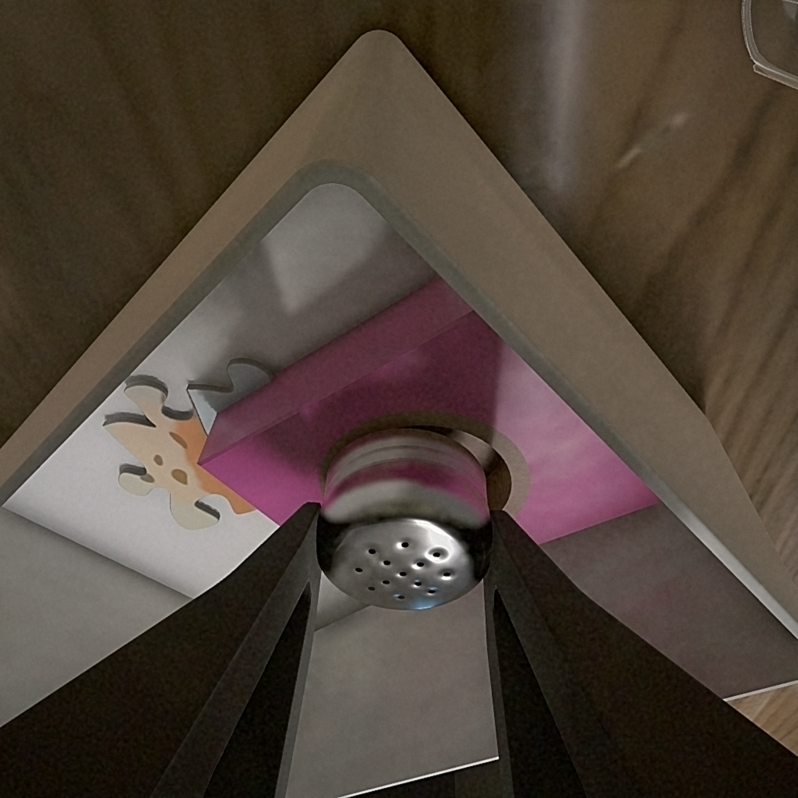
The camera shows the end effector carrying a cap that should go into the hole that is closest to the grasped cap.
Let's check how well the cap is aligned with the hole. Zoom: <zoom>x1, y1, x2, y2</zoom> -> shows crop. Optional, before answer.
<zoom>230, 300, 660, 730</zoom>
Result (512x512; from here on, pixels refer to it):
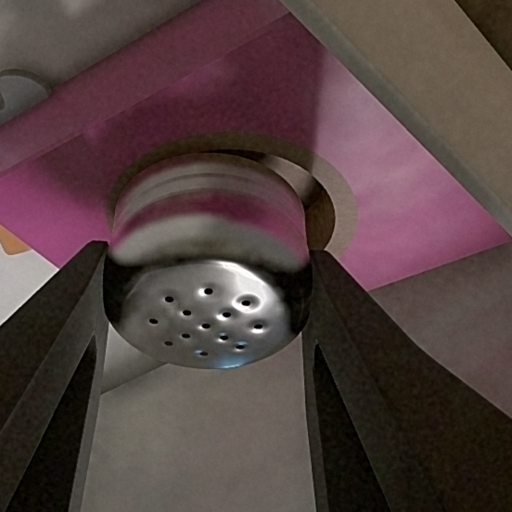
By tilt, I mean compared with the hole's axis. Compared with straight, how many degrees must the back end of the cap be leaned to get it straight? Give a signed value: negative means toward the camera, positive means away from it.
+2°
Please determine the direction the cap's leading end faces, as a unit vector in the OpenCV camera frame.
[0.03, -0.62, 0.78]
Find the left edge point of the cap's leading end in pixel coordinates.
[115, 220]
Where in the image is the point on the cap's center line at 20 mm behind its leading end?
[206, 319]
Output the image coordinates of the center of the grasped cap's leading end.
[209, 222]
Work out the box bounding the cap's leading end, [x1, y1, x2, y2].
[115, 151, 304, 282]
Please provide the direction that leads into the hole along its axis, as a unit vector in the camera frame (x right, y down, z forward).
[0.04, -0.65, 0.76]
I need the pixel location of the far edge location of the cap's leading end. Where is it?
[209, 282]
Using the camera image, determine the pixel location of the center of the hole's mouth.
[231, 224]
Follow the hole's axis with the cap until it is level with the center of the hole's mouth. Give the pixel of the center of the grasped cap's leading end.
[209, 216]
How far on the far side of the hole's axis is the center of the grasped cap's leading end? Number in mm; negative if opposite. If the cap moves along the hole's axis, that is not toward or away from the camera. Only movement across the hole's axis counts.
-2
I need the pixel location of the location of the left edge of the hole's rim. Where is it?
[128, 221]
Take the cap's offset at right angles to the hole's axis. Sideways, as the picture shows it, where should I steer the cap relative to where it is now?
Further right
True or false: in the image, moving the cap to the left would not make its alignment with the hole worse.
False
